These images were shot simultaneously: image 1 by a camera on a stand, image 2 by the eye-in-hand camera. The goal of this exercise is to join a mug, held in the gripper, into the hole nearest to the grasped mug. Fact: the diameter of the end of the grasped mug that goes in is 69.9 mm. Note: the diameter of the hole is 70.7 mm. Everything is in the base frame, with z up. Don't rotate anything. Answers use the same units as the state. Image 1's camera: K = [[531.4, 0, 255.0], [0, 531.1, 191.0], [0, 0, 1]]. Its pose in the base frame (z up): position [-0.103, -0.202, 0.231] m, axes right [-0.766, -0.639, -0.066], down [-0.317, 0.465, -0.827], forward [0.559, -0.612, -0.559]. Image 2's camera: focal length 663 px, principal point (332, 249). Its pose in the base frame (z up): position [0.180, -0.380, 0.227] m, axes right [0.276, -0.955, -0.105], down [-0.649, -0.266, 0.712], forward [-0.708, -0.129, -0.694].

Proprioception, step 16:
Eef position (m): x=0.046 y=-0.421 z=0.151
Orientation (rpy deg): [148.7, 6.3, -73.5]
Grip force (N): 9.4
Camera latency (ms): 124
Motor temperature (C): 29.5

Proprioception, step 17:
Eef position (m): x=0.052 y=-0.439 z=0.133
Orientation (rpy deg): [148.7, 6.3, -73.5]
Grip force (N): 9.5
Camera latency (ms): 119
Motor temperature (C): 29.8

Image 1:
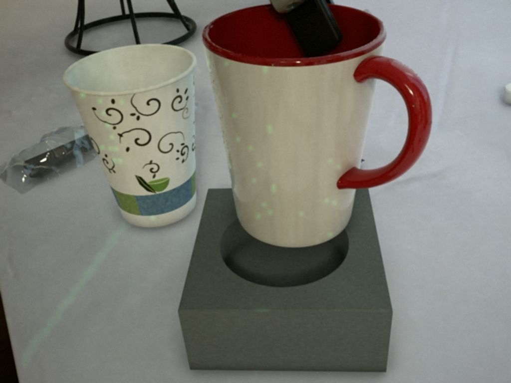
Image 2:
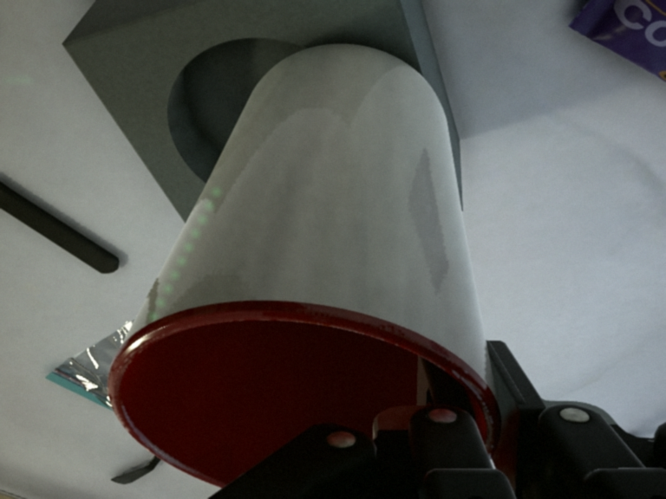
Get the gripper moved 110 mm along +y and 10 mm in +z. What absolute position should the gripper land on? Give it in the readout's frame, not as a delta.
x=0.052 y=-0.329 z=0.143
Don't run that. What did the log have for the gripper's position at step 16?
x=0.046 y=-0.421 z=0.151
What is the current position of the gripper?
x=0.052 y=-0.439 z=0.133
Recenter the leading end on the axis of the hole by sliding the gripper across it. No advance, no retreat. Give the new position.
x=0.041 y=-0.415 z=0.133
